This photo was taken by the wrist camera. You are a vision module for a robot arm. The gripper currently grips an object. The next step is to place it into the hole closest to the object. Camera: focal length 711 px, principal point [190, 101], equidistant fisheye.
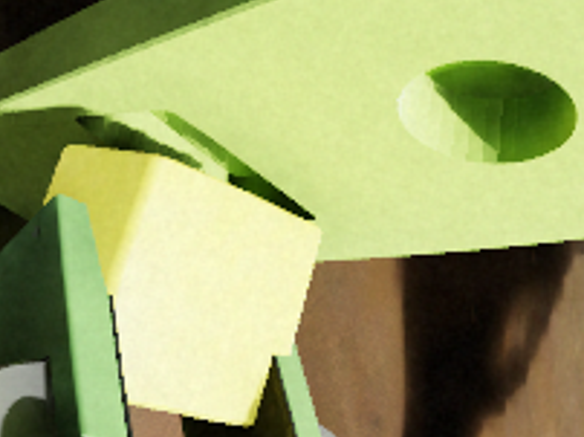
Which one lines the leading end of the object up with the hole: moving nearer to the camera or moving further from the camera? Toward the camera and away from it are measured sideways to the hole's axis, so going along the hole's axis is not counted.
Further
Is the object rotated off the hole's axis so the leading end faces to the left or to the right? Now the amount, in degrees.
2.6° left
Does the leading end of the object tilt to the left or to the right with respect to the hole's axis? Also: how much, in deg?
2.6° left
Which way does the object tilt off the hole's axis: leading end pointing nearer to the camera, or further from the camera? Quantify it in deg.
12.0° nearer
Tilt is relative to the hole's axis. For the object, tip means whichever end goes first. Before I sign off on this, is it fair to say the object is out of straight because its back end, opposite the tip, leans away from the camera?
Yes
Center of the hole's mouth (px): [196, 171]
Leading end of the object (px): [197, 185]
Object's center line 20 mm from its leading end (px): [161, 310]
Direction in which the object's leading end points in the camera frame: [0.27, -0.92, 0.30]
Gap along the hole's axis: 5 mm
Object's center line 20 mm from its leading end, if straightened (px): [157, 305]
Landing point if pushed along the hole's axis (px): [206, 156]
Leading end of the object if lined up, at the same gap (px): [187, 199]
